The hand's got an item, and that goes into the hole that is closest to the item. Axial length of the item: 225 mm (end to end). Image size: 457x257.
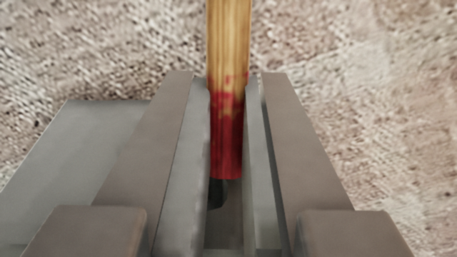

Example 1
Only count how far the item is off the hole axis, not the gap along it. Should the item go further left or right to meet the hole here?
left
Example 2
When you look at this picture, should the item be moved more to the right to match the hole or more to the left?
left
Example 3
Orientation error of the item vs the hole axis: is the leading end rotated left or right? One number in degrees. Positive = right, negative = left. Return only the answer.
-1
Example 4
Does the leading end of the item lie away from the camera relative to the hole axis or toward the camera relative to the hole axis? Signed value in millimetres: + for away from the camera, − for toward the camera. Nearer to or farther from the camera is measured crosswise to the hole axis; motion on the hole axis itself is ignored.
-2.1
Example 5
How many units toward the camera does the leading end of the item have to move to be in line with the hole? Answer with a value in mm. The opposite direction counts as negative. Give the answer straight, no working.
-2.1
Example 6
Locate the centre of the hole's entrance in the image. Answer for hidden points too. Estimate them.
[197, 190]
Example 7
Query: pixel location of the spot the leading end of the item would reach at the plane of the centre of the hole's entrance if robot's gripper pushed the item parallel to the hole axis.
[225, 196]
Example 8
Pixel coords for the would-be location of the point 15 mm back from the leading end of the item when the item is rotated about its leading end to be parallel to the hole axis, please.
[225, 94]
